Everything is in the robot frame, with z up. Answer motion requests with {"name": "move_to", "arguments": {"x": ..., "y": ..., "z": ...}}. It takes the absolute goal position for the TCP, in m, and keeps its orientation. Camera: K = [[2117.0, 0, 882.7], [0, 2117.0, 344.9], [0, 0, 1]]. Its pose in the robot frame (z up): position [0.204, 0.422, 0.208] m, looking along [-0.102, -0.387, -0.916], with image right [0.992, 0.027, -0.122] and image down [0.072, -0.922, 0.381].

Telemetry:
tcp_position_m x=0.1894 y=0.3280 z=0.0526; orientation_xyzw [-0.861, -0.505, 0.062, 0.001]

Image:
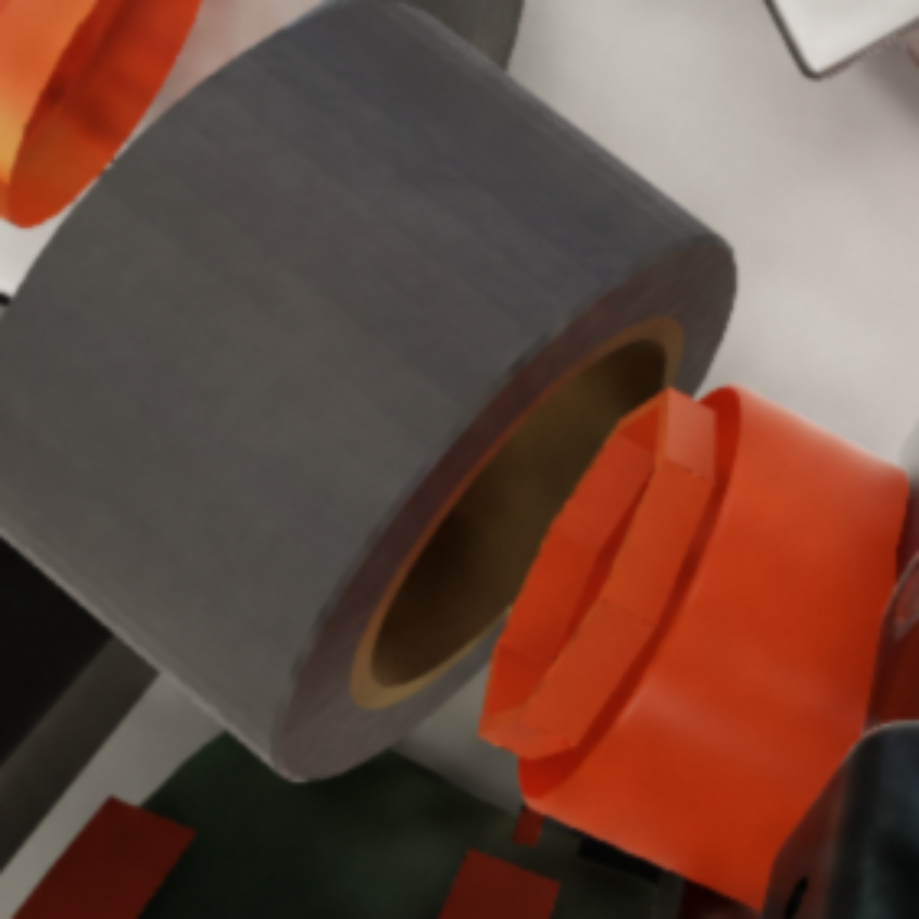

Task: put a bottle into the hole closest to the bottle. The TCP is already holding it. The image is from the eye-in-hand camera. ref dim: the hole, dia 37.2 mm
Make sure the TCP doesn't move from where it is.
{"name": "move_to", "arguments": {"x": 0.1894, "y": 0.3280, "z": 0.0526}}
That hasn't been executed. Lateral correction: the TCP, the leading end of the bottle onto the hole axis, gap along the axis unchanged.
{"name": "move_to", "arguments": {"x": 0.1887, "y": 0.3167, "z": 0.0367}}
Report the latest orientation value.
[-0.861, -0.505, 0.062, 0.001]
